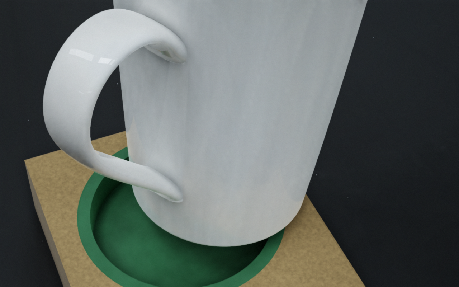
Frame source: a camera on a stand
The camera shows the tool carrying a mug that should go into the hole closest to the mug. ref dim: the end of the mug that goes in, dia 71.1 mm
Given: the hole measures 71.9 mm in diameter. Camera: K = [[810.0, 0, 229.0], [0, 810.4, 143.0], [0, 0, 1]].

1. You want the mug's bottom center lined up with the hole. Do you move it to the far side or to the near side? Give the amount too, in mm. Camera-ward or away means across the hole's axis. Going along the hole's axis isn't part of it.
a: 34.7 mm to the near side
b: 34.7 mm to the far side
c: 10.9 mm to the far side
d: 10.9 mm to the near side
d
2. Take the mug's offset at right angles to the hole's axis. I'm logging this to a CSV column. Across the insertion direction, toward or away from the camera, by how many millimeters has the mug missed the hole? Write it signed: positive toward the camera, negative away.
-10.9
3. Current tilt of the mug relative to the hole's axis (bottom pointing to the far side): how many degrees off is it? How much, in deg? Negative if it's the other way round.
-5
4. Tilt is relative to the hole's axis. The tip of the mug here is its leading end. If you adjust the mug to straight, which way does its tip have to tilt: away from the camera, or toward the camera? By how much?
Away from the camera, 5 degrees
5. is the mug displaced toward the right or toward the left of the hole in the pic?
toward the right
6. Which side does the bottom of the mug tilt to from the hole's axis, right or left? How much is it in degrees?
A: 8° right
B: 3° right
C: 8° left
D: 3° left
D
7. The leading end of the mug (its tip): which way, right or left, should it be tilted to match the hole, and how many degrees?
Right, 3°
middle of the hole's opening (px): (182, 210)
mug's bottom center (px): (218, 180)
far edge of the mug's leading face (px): (218, 122)
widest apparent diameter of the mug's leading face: 173 px
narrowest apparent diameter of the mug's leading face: 125 px
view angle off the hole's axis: 37°
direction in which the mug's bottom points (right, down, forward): [-0.09, 0.72, 0.69]
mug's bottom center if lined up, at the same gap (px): (182, 201)
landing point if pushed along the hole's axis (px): (218, 189)
